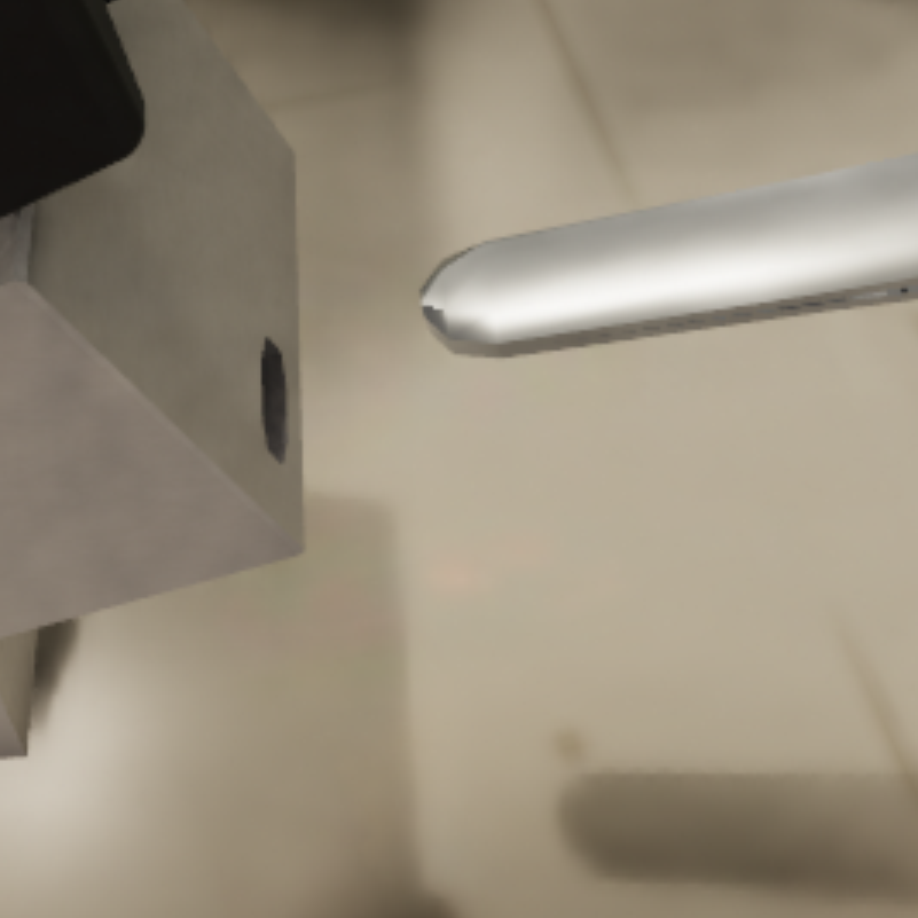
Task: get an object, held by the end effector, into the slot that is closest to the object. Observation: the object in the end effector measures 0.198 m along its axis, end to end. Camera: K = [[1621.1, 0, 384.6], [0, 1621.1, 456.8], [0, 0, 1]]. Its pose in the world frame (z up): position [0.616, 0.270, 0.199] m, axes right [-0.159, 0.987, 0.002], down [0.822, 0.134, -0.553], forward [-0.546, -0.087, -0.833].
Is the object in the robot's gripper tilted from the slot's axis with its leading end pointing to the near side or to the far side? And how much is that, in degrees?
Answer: 9° to the near side

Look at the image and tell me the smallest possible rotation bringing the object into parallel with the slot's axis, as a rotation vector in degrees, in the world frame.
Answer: [12, 3, 0]

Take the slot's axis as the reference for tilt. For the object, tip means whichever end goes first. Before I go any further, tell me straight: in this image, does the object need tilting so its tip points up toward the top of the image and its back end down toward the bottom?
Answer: No

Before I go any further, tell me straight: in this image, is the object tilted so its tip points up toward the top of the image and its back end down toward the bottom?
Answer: Yes

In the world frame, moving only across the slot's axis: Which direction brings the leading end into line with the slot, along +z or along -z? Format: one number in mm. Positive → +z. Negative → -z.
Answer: -2.3

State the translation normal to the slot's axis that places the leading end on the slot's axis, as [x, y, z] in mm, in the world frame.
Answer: [2.1, 1.5, -2.3]

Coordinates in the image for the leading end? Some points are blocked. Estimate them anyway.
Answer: (425, 310)

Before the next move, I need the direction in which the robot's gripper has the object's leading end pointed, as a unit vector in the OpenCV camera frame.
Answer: [-0.98, 0.16, 0.15]

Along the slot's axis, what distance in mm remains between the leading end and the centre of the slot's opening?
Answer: 16.0 mm
